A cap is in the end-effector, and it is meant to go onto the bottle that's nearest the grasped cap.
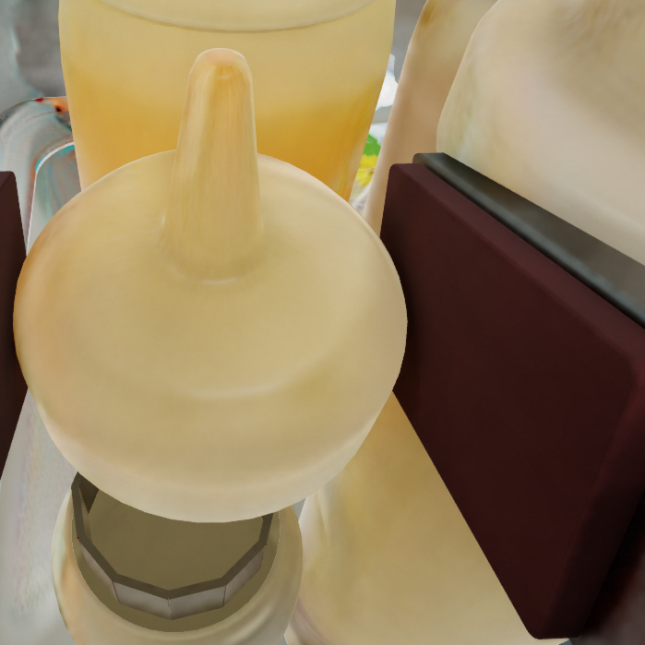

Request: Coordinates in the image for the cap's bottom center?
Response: (206, 352)
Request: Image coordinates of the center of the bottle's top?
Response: (173, 489)
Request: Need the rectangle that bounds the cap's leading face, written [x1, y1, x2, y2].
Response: [34, 224, 378, 526]
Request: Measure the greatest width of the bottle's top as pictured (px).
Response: 205 px
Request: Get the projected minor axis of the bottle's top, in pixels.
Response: 193 px
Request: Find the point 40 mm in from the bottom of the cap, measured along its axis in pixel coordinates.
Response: (220, 72)
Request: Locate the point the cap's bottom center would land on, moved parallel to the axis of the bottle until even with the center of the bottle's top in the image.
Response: (203, 493)
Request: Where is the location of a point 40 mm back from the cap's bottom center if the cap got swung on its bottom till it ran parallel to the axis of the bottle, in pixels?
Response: (212, 46)
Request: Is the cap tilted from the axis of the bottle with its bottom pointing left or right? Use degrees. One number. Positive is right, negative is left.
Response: -1
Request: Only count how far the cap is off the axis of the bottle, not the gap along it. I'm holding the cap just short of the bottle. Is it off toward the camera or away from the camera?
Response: It's off toward the camera.
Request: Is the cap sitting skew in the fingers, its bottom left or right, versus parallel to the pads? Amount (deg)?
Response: right, 1 deg
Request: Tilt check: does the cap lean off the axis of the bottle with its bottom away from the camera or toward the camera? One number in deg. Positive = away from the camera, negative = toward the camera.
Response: +5
